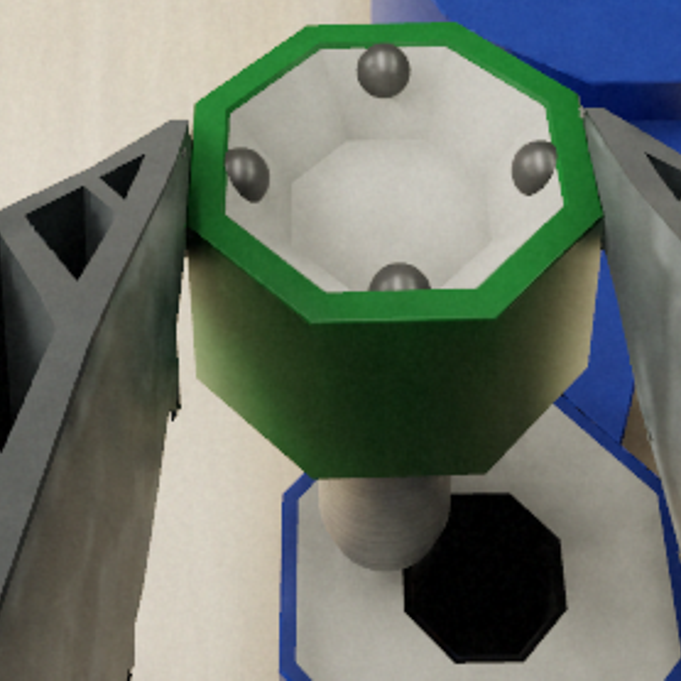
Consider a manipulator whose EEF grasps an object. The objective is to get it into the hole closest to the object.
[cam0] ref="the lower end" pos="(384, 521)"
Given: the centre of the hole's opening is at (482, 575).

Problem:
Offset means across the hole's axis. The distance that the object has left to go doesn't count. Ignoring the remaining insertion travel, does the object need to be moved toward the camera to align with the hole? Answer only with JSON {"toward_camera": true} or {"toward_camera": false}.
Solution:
{"toward_camera": true}
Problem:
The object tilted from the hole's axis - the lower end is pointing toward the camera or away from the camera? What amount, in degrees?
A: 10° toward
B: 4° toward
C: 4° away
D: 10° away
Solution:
A
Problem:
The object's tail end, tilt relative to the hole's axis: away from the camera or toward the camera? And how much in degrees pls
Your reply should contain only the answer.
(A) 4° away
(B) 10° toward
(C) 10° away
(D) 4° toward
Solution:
C
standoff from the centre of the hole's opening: 3 mm
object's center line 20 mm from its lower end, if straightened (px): (386, 414)
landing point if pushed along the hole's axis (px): (383, 536)
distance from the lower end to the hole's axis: 9 mm
